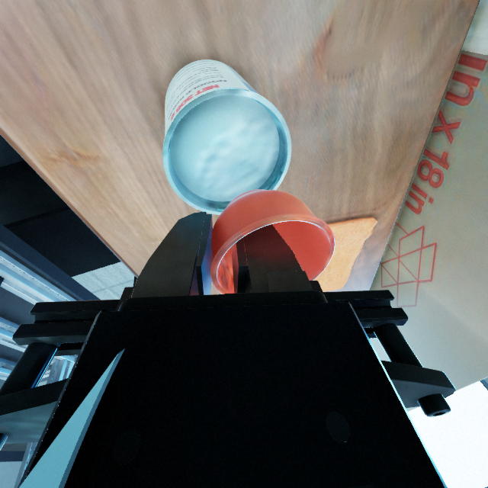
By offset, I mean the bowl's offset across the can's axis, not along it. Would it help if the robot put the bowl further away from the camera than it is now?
No

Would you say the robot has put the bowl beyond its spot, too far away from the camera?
Yes
